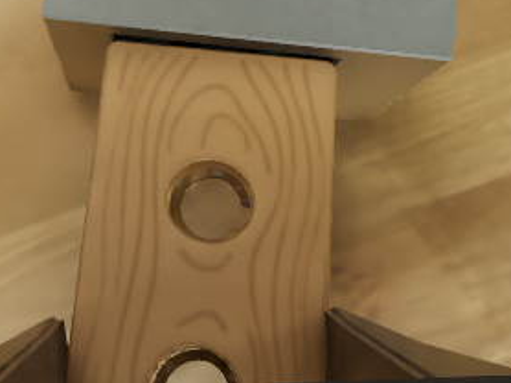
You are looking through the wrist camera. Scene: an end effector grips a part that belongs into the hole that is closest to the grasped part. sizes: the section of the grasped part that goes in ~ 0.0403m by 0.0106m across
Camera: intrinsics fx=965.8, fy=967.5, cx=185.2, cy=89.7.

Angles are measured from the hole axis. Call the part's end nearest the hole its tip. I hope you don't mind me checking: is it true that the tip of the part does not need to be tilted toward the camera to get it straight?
No

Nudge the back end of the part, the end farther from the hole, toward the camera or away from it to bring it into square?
Away from it

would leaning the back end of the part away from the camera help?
yes

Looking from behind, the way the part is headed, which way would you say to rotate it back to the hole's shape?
Clockwise.

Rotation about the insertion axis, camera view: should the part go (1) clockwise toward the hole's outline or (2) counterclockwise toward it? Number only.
1

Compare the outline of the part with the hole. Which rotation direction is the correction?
Clockwise

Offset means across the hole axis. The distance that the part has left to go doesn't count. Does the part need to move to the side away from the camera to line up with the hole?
Yes

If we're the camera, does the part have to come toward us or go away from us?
away from us

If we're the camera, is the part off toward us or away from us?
toward us
